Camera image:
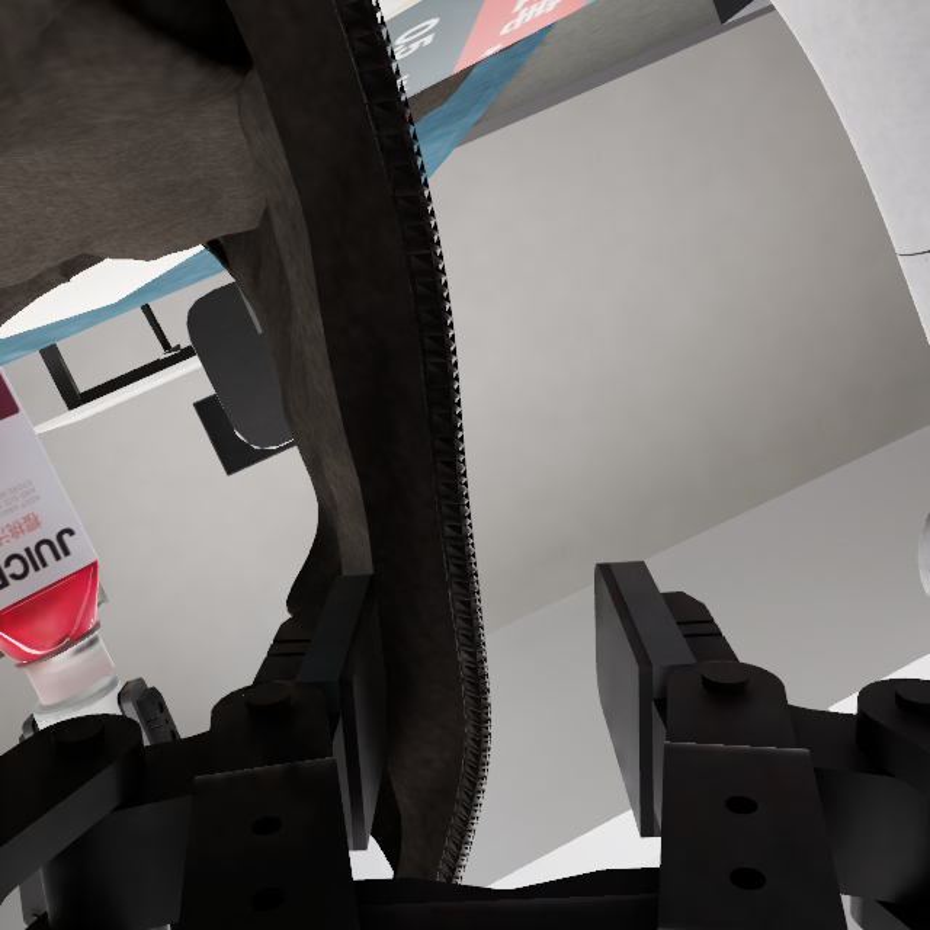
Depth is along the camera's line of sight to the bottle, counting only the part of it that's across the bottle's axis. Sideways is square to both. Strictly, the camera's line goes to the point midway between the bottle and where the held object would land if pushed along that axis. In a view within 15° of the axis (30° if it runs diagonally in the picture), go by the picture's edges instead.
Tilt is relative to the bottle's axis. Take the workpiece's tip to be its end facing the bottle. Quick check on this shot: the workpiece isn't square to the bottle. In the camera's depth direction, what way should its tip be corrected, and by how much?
Away from the camera, 5.0°
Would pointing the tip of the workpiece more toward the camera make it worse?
Yes
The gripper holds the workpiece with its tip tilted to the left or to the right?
The tip is tilted to the right.
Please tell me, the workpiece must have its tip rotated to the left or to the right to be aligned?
To the left.
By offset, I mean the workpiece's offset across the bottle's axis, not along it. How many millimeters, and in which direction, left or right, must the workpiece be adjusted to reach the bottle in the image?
2.9 mm, right
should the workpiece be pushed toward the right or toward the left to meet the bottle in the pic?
toward the right
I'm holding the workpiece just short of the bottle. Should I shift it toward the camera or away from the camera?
I should shift it toward the camera.
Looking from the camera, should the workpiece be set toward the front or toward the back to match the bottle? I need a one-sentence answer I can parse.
It should be set toward the front.
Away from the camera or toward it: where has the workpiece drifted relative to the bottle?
Away from it
